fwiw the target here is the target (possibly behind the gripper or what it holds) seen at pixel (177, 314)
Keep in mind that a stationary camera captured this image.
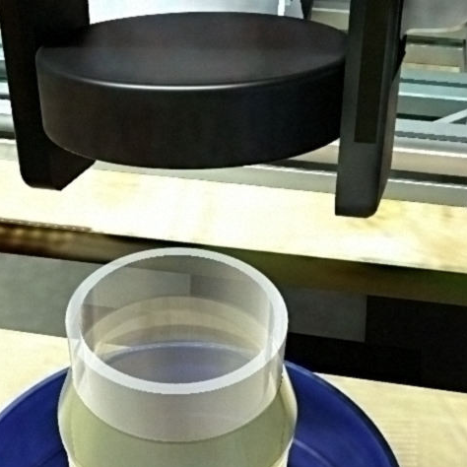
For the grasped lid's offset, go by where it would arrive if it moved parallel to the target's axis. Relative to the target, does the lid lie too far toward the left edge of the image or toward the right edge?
It lies too far toward the right edge.

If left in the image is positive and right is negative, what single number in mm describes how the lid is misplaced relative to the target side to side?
-3.6 mm

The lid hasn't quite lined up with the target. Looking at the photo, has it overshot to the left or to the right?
It has overshot to the right.

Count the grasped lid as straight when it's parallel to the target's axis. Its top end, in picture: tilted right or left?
left

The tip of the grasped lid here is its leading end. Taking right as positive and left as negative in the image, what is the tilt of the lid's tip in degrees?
1.9°

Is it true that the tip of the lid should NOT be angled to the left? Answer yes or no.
no

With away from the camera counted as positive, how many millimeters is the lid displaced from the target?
10.8 mm

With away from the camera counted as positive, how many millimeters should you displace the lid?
-10.8 mm

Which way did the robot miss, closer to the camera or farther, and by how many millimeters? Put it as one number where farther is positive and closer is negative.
+10.8 mm

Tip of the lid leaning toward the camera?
Yes
